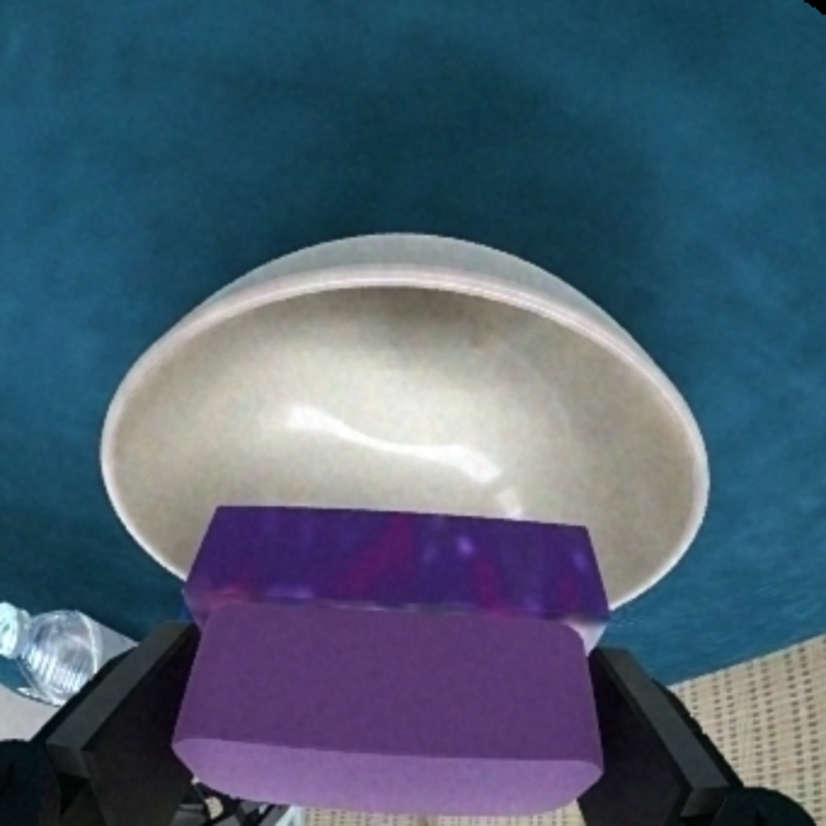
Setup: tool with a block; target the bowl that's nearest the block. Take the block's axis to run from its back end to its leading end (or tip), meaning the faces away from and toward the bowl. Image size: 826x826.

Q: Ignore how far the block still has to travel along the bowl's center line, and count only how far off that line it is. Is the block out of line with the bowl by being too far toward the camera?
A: Yes
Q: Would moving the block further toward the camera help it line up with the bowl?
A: No
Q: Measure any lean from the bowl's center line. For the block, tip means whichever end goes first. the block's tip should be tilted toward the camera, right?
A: yes
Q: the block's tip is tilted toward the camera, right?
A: no
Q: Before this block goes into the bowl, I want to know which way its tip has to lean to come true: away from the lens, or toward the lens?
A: Toward the lens
